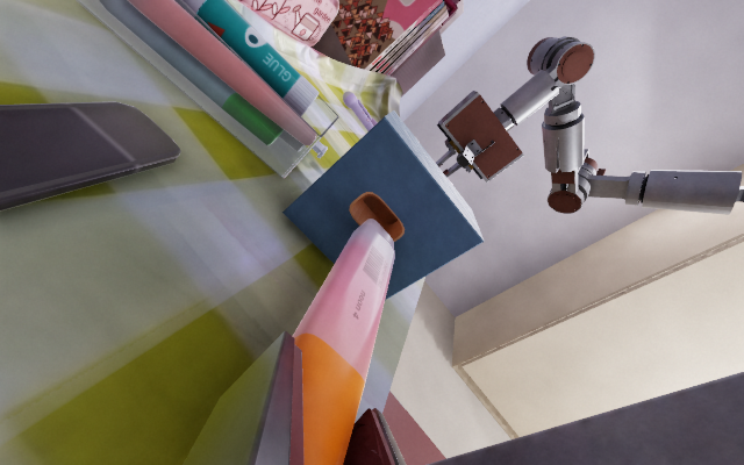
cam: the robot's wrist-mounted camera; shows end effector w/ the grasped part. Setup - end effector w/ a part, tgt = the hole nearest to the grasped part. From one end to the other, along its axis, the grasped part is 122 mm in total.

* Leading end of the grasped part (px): [378, 234]
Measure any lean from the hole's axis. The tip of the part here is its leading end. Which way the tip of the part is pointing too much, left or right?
It points too much to the right.
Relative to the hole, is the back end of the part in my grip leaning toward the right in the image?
No
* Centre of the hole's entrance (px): [377, 220]
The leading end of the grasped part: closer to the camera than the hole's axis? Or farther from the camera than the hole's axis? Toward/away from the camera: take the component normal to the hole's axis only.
Farther
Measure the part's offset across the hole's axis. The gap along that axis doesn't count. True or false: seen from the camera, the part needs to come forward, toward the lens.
True
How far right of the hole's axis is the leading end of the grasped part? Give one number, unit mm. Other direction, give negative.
+3.3
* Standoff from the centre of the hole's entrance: 6.9 mm
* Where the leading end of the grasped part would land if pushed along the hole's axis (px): [379, 229]
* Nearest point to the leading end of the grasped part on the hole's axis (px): [375, 225]
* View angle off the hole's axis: 25 deg
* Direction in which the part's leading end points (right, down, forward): [0.20, -0.45, 0.87]
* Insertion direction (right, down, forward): [0.16, -0.44, 0.88]
